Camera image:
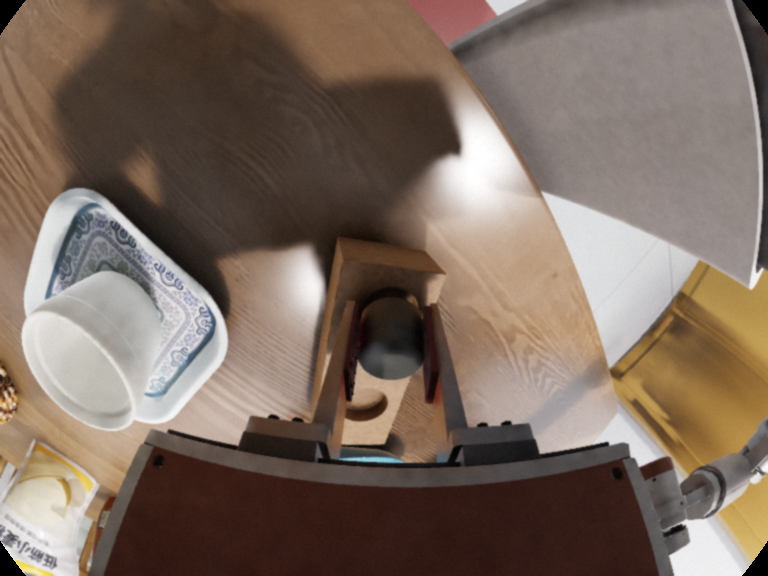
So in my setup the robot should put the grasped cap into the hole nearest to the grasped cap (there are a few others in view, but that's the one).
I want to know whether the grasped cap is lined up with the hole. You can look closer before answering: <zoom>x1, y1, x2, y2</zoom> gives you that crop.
<zoom>300, 260, 440, 400</zoom>
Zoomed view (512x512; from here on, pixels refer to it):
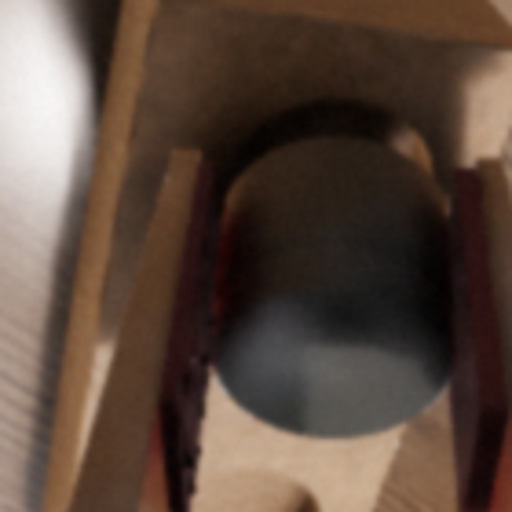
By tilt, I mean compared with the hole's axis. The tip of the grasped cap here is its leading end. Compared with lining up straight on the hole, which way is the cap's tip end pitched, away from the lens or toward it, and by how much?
Toward the lens, 5°
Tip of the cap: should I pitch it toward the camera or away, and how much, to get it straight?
Away, 5°
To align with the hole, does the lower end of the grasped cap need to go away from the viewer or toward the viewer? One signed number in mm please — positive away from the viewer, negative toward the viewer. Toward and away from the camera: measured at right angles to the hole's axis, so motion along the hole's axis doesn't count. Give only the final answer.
0.2
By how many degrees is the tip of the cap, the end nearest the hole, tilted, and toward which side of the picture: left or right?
16° to the right
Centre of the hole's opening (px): [326, 198]
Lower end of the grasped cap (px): [335, 224]
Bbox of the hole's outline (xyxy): [215, 98, 433, 289]
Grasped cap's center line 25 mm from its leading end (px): [333, 361]
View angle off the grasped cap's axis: 43°
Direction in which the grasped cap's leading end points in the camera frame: [0.03, -0.60, 0.80]
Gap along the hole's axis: 7.2 mm
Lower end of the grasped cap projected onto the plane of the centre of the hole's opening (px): [325, 197]
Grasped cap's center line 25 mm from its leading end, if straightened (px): [380, 333]
